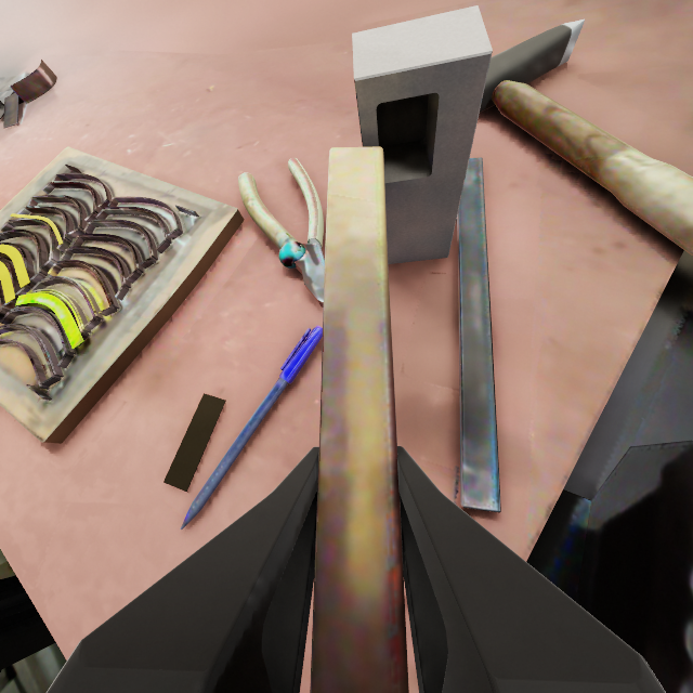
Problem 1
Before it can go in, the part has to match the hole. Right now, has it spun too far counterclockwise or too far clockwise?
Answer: clockwise
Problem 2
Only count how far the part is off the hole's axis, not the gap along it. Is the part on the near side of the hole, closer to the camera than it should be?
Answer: No
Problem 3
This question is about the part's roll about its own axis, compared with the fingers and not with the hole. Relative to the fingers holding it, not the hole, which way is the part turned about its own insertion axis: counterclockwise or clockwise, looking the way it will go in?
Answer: Clockwise
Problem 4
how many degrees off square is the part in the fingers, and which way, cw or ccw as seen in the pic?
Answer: 1.7° cw
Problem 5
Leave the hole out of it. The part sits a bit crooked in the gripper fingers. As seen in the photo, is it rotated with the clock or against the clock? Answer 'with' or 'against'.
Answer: with
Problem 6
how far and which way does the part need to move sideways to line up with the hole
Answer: 26 mm right
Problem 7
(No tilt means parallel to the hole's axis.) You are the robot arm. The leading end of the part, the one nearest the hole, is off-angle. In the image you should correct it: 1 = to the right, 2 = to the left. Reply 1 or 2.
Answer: 2
